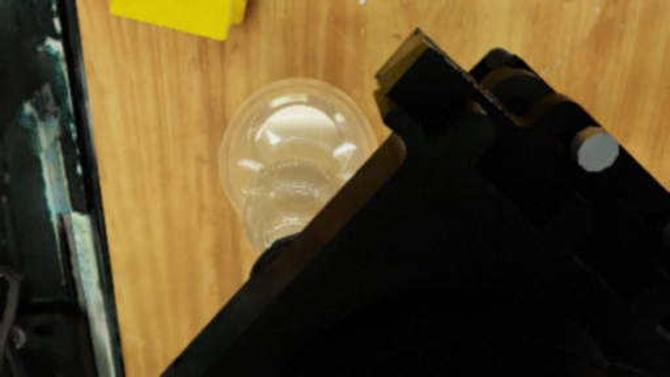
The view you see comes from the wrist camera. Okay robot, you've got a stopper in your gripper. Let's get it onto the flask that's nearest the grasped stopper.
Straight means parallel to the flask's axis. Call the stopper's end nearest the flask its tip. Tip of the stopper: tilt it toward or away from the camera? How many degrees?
Away, 7°
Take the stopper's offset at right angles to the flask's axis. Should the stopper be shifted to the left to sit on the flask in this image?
No
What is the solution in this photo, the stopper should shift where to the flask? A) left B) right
B
